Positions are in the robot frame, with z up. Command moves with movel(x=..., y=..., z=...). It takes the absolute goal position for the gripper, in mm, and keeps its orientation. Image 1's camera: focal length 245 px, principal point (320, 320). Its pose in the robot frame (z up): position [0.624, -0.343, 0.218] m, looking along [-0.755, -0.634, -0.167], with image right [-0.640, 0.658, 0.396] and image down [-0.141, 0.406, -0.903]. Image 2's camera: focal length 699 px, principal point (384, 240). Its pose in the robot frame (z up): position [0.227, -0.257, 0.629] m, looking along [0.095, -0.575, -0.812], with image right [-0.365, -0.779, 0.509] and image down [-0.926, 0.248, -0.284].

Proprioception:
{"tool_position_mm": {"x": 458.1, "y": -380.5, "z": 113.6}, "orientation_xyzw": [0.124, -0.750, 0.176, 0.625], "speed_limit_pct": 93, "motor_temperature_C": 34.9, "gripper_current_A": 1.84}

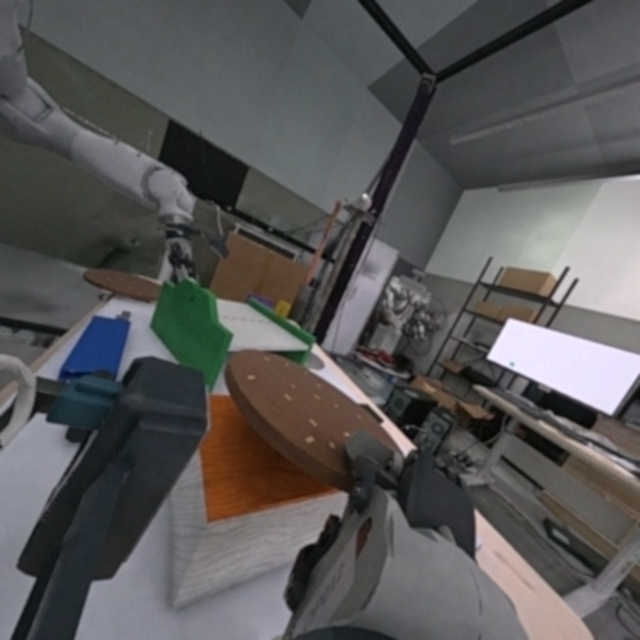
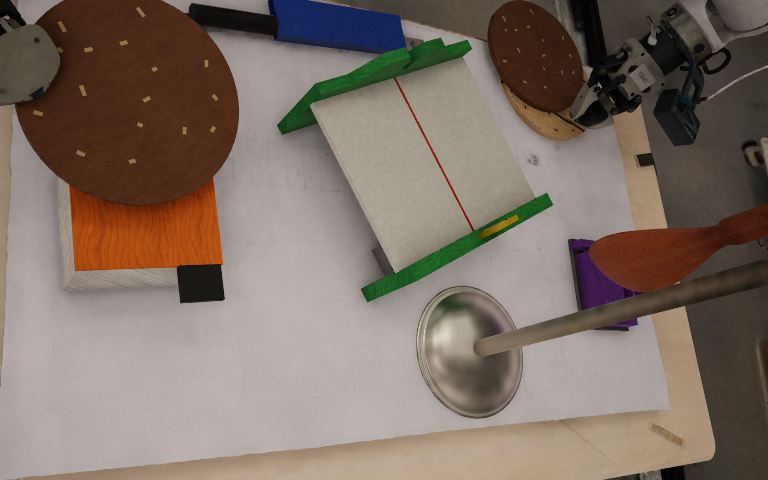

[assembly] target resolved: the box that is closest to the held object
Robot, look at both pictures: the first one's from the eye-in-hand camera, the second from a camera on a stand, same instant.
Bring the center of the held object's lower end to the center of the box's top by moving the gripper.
movel(x=432.8, y=-387.7, z=76.4)
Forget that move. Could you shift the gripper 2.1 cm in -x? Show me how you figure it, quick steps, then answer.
Now at {"x": 458.1, "y": -380.5, "z": 113.6}
Move by {"x": -21.0, "y": 0.0, "z": 0.0}
x: 458.1 - 21.0 = 437.1
y: -380.5 + 0.0 = -380.5
z: 113.6 + 0.0 = 113.6
Answer: movel(x=437.1, y=-380.5, z=113.6)
